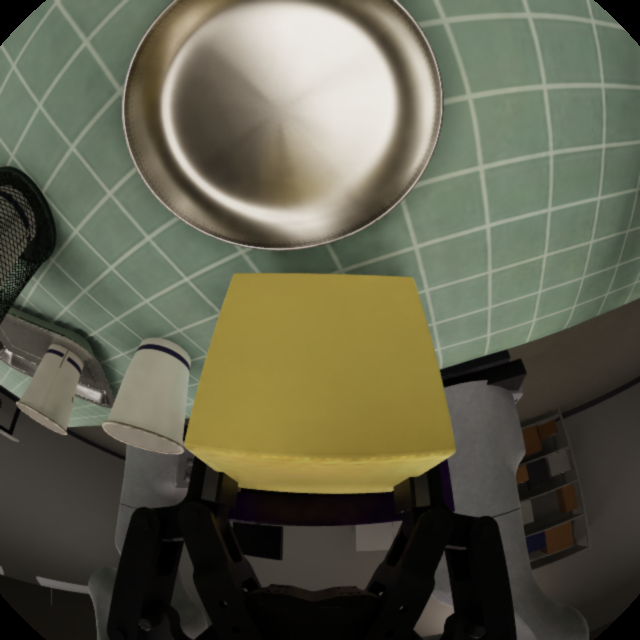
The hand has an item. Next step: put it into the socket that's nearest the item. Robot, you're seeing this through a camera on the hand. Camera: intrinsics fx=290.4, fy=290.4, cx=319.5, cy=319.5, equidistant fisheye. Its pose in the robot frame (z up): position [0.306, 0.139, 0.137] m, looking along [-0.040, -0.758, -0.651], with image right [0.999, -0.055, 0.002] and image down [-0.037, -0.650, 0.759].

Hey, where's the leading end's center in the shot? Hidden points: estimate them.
(317, 427)
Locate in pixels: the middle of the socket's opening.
(309, 432)
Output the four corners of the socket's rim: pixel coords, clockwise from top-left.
(248, 372), (370, 378), (381, 493), (234, 491)
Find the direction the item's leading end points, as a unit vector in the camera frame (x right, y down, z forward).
[-0.03, 0.66, 0.75]
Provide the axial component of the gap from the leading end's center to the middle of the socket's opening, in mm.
9.6 mm
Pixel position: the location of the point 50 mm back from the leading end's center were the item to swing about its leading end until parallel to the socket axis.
(329, 380)
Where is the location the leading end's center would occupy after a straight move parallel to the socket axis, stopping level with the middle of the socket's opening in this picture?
(315, 433)
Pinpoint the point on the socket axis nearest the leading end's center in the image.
(310, 426)
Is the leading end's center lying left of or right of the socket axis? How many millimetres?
right, 3.2 mm
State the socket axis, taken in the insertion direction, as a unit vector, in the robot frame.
[-0.15, -0.99, 0.00]
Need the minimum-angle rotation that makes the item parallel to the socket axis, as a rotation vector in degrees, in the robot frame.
[1, 0, -4]
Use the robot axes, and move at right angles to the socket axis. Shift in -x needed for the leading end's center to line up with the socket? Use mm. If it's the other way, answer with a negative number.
3.1
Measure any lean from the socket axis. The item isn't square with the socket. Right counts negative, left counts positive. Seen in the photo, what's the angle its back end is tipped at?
3.9°
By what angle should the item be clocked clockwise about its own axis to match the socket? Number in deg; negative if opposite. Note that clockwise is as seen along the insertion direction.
-1.6
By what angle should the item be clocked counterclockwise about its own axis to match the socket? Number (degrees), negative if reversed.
1.6
